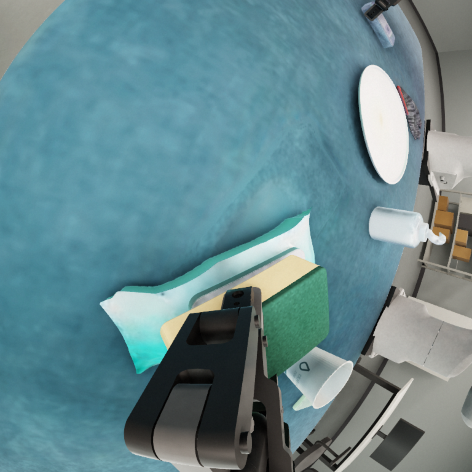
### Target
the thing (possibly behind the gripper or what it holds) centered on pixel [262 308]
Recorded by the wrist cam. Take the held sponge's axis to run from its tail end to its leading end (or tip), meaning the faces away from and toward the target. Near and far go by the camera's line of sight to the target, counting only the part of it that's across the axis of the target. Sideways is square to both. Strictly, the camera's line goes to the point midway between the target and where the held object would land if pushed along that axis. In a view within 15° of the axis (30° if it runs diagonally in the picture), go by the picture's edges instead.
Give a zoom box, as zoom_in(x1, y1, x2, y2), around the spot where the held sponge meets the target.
zoom_in(60, 180, 350, 470)
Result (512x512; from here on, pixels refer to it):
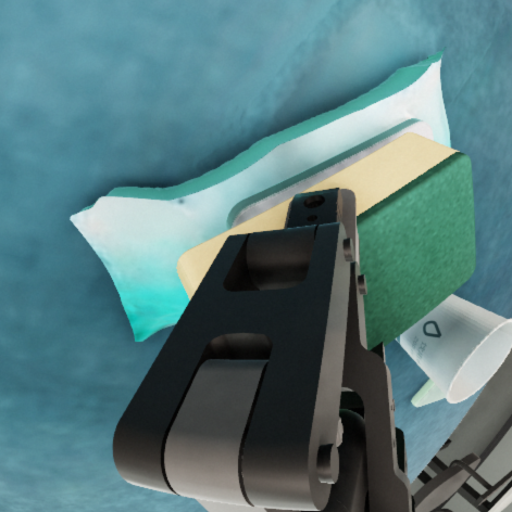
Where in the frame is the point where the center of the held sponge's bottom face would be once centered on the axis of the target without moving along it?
(373, 237)
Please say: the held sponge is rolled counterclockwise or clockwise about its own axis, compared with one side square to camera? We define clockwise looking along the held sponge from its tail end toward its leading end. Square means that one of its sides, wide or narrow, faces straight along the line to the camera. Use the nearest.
Clockwise
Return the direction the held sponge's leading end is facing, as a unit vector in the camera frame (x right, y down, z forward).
[-0.50, -0.19, 0.84]
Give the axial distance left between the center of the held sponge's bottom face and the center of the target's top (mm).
11.0
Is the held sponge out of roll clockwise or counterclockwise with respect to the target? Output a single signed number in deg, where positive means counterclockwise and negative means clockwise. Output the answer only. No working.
+2
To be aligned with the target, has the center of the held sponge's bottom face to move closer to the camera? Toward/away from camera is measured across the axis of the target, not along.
No
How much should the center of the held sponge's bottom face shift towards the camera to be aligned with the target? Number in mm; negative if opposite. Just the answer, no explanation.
-16.5
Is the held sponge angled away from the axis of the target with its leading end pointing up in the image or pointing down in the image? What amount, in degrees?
0°
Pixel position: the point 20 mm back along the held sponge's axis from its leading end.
(354, 280)
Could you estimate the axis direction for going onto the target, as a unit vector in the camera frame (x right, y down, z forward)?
[-0.51, -0.19, 0.84]
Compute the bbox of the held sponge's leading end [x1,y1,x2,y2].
[168, 127, 428, 366]
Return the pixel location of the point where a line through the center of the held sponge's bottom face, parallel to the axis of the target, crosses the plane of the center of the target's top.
(310, 241)
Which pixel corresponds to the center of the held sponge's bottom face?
(325, 254)
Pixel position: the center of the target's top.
(357, 227)
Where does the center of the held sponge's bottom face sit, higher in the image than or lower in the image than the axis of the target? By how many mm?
17.4 mm lower
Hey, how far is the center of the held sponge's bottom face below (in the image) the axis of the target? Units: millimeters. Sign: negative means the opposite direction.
+17.4
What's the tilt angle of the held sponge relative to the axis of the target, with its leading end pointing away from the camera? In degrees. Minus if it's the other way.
0
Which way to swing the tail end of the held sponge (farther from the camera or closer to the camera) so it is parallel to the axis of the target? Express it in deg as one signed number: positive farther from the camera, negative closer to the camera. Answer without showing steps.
0
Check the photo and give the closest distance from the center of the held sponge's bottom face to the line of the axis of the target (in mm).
24.0
